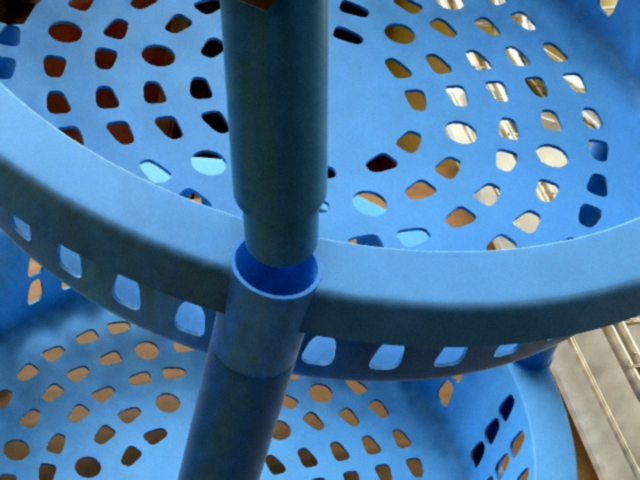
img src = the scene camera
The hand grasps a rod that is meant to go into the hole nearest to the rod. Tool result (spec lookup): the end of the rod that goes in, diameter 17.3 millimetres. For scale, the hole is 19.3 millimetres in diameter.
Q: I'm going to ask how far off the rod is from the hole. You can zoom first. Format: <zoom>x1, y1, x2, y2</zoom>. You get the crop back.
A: <zoom>160, 30, 440, 310</zoom>
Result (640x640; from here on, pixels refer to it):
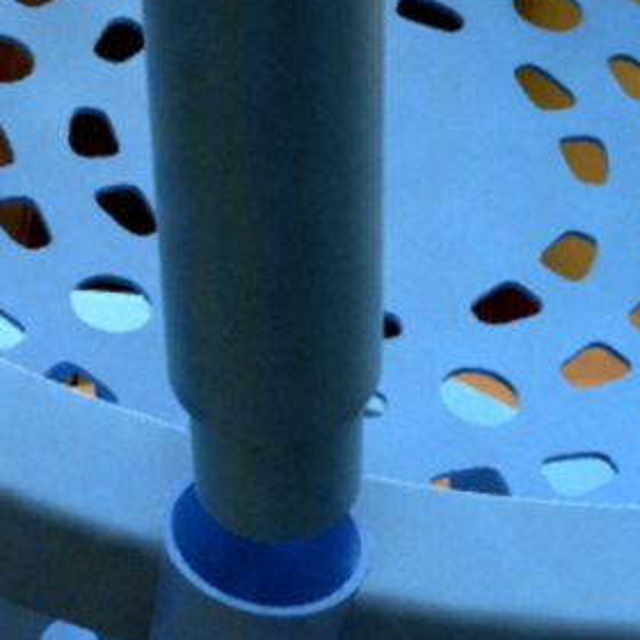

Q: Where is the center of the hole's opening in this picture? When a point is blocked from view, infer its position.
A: (266, 535)

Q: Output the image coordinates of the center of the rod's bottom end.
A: (278, 479)

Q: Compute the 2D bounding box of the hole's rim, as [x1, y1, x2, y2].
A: [174, 467, 358, 605]

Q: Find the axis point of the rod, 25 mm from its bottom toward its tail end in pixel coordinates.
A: (273, 318)

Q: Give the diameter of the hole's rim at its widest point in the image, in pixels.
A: 188

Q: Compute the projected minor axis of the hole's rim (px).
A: 133

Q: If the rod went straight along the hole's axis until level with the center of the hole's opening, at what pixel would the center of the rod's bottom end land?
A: (263, 532)

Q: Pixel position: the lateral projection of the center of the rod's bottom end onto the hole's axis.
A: (280, 482)

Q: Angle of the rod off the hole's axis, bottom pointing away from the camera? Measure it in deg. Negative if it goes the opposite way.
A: 8
